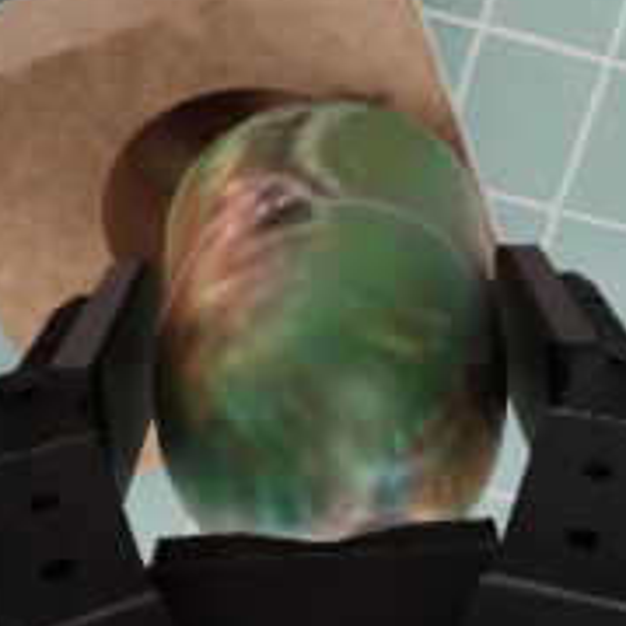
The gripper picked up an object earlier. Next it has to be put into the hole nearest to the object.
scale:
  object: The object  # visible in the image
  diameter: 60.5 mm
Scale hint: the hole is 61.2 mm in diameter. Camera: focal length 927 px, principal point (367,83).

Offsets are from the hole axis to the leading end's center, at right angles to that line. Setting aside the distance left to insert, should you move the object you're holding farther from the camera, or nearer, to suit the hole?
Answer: Farther
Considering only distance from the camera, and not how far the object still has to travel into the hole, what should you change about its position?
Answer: Move it farther from the camera
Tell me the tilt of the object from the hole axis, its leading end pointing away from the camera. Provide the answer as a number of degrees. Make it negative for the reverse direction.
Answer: +8
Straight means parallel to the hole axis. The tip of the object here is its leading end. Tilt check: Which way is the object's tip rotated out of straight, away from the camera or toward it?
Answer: The tip is rotated 8° away from the camera.
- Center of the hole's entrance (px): (258,221)
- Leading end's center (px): (327,244)
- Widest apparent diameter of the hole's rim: 309 px
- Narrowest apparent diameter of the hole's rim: 245 px
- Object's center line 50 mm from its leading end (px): (331,432)
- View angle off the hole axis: 38°
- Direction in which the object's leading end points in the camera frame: [-0.05, -0.37, 0.93]
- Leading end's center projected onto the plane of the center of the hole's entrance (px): (326,215)
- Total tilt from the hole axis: 8°
